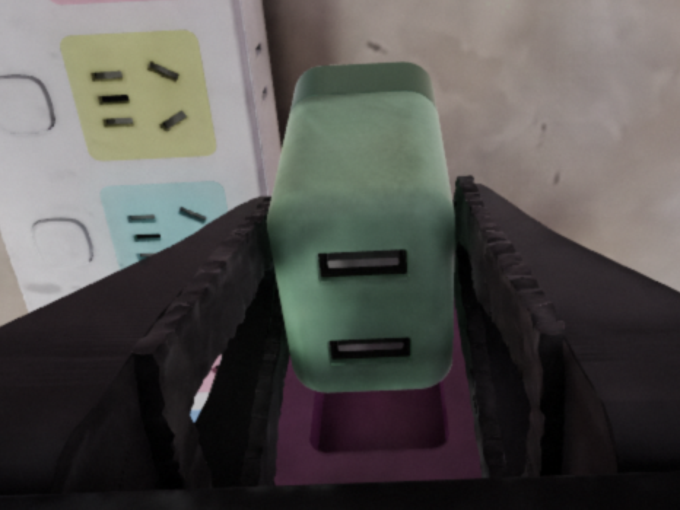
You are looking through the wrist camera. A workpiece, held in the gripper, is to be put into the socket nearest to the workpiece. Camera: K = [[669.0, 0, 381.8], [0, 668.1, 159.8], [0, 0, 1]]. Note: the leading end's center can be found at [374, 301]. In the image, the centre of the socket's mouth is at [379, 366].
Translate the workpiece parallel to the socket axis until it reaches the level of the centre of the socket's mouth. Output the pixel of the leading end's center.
[381, 400]
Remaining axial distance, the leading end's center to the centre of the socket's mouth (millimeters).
26.3 mm
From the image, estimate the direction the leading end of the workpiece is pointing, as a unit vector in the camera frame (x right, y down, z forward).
[0.05, 0.84, 0.54]
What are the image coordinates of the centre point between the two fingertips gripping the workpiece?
[368, 218]
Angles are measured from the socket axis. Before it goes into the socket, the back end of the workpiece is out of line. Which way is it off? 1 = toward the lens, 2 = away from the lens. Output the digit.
1
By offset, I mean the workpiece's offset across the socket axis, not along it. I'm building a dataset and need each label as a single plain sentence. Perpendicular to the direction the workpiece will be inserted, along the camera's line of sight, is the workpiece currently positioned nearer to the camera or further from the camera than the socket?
It is positioned nearer to the camera.
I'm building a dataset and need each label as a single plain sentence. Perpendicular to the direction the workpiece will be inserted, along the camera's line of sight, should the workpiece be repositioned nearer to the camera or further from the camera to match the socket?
It should be repositioned further from the camera.
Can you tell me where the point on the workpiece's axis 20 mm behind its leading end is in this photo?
[368, 221]
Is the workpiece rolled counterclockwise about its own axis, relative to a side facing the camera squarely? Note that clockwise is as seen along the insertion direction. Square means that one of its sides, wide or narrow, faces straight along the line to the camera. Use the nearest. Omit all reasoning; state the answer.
no
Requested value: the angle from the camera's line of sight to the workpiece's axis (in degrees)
45°
